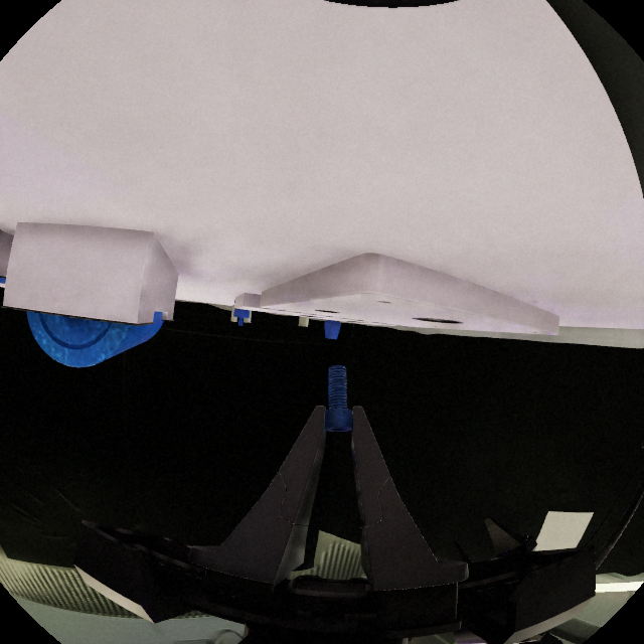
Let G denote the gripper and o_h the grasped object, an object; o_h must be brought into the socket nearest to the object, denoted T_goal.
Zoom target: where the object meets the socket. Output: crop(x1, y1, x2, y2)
crop(230, 270, 420, 460)
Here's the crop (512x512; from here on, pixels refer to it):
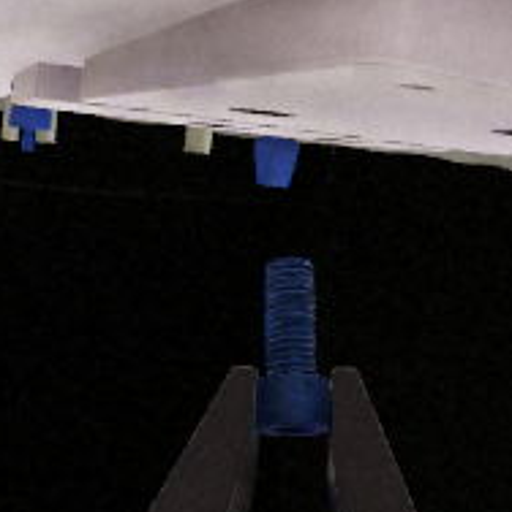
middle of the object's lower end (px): (289, 265)
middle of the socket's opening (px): (263, 112)
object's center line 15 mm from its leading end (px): (291, 351)
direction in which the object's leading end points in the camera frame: [0.00, -0.86, 0.51]
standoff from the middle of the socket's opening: 25 mm
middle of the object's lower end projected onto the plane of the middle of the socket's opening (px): (306, 117)
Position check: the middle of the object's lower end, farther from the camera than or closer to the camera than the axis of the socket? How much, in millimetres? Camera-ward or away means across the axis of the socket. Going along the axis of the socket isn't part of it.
Unclear from this view: probably between 24 mm closer and 5 mm farther. A closer look or another angle would help.
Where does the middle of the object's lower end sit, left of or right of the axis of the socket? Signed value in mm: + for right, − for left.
7
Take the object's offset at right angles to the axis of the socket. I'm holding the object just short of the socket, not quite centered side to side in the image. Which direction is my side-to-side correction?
Leftward.
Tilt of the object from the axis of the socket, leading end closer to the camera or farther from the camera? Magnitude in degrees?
29.4° farther
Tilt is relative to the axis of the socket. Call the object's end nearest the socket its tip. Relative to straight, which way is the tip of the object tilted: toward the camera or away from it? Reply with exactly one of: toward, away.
away
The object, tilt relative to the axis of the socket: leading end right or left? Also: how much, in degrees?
6.4° left
